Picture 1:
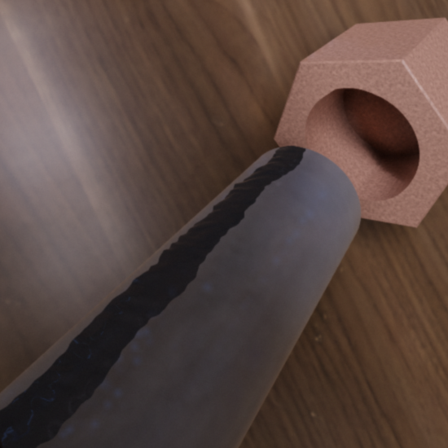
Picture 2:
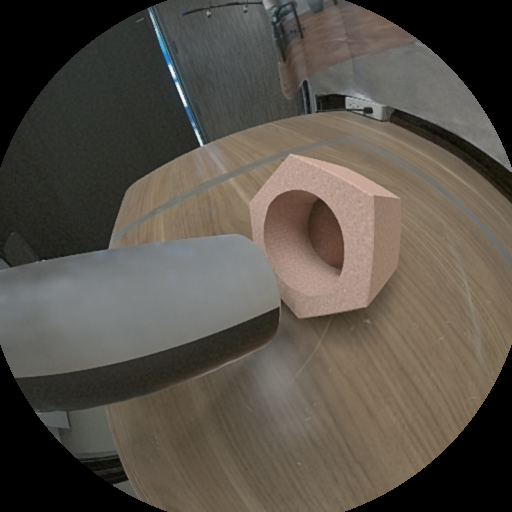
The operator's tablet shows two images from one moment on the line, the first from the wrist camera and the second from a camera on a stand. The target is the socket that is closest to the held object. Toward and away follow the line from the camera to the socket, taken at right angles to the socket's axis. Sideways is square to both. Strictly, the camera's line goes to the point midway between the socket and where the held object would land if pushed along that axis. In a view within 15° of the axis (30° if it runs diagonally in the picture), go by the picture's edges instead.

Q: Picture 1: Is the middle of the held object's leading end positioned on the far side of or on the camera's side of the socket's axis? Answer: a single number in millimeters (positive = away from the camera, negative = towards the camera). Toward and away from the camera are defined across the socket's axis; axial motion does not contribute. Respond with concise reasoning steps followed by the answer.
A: Picture 1: leading end at (302, 202), socket at (358, 146)
Picture 2: leading end at (242, 291), socket at (297, 243)
Let g be the gap along the axis, d the offset away from picture 1's camera, and s the offset to the right in picture 1
s ≈ -2.1 mm
In picture 1 it looks 28.8 mm out along the axis: 0.59 g + 0.81 d + 0.01 s = 28.8
In picture 2 it looks 12.1 mm across the axis (down is positive): 0.86 d + 0.5 s = 12.1
Solving: g = 27.9 mm, d = 15.3 mm
So: 15.3
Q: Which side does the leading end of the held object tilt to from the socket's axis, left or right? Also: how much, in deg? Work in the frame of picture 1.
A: 2 degrees left
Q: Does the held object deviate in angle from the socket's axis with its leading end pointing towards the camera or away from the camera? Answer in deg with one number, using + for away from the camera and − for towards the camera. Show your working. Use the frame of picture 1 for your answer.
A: If it were straight, the held object would be seen about 46° from end-on
It's seen about 39° from end-on
Its tail end leans 46 - 39 = 7° towards the camera, so its leading end points away from the camera
So: 7
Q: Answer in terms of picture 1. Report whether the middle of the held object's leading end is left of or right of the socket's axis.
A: Left
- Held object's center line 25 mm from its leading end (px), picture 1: (273, 239)
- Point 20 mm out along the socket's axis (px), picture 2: (261, 254)
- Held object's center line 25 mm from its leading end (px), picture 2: (182, 308)
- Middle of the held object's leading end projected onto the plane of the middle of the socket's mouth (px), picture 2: (290, 272)
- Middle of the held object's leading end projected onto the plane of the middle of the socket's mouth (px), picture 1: (334, 165)
